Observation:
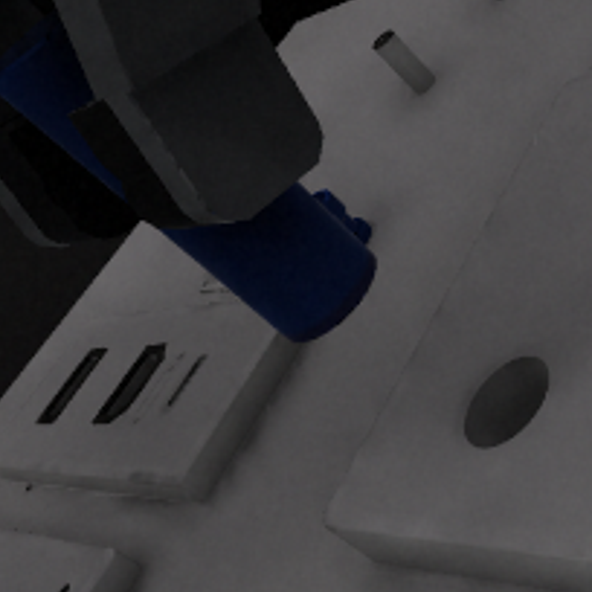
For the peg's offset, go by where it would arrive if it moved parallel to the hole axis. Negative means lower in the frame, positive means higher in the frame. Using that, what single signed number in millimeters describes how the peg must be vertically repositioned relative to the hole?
+5.2 mm

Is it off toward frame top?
No

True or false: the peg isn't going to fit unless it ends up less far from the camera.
False

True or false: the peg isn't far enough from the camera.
True

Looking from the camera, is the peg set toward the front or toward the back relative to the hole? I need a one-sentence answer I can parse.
It is set toward the front.
